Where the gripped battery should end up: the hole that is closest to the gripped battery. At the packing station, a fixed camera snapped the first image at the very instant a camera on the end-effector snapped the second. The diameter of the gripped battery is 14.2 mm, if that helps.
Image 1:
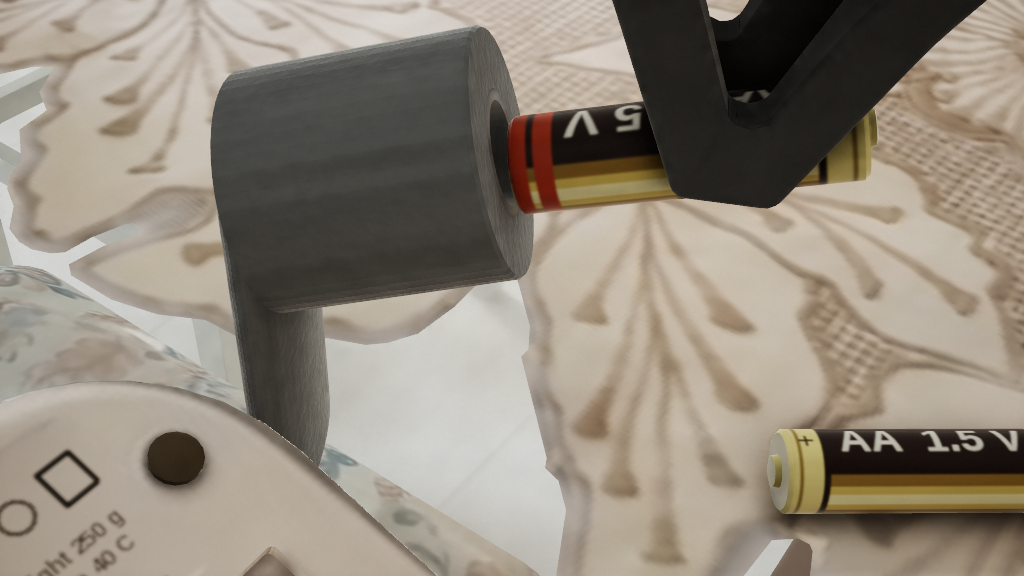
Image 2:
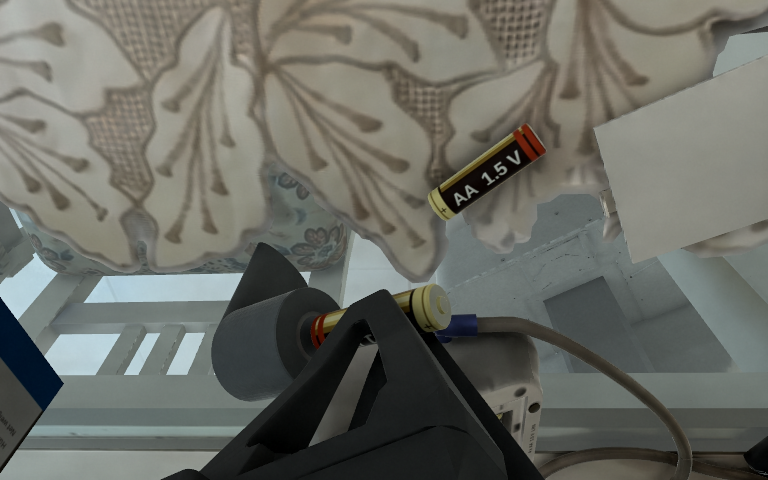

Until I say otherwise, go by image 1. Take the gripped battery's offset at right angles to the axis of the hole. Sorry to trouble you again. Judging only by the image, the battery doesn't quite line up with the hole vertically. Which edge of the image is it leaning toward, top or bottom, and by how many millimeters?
Bottom, 2.1 mm

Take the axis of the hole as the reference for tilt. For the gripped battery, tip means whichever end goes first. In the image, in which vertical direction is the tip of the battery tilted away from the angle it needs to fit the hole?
Up

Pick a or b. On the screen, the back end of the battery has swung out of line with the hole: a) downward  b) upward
a

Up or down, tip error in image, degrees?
Up 3°
